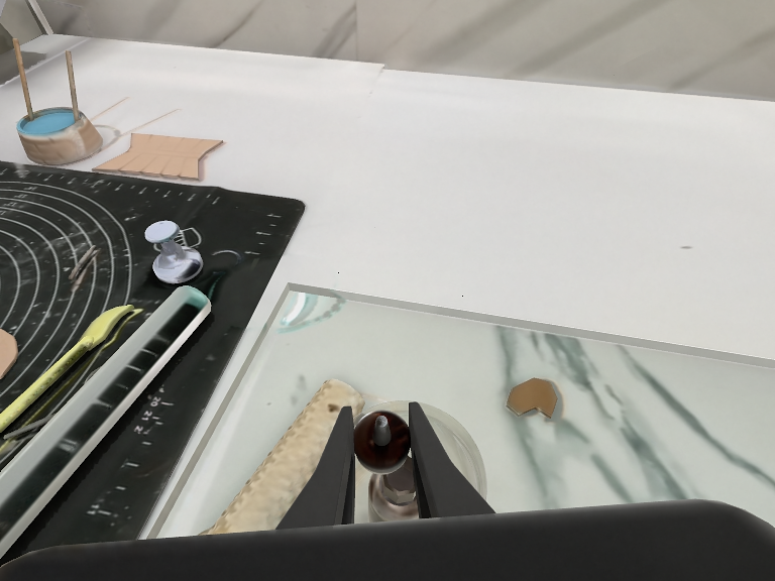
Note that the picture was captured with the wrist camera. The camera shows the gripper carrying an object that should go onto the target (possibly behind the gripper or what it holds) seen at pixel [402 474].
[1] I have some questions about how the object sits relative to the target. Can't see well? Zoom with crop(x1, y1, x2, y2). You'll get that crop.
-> crop(270, 350, 490, 570)
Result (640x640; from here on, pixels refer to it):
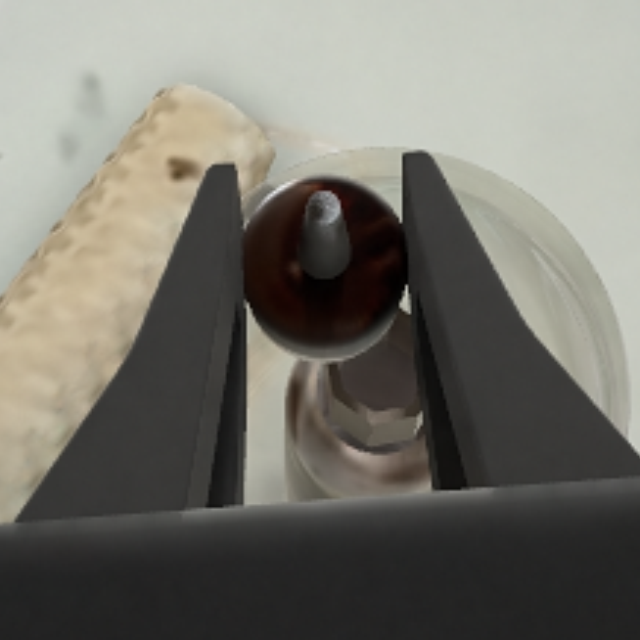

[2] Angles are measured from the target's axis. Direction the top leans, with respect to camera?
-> Toward the camera.

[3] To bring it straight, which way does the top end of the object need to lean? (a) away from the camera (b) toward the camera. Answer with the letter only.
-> a

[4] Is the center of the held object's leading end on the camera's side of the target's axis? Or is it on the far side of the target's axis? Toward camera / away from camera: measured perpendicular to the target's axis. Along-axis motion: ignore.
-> far side

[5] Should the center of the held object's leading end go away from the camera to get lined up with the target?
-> no
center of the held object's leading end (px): (324, 278)
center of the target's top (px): (383, 362)
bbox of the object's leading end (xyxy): [245, 198, 403, 364]
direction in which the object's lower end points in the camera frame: [-0.01, 0.49, 0.87]
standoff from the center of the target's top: 12 mm
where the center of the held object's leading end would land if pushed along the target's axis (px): (323, 311)
